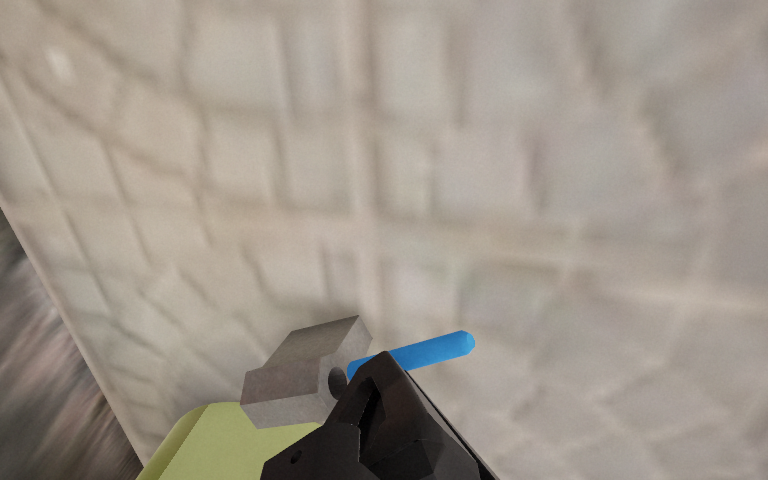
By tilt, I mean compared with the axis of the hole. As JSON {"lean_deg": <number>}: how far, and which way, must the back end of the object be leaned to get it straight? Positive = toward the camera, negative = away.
{"lean_deg": -9}
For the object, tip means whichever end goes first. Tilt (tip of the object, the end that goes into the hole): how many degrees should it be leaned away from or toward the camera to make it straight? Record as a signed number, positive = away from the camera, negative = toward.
-9°
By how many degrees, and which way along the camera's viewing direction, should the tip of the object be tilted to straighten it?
9° toward the camera
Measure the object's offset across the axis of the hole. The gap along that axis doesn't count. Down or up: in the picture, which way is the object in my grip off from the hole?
up
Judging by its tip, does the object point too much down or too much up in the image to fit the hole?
down
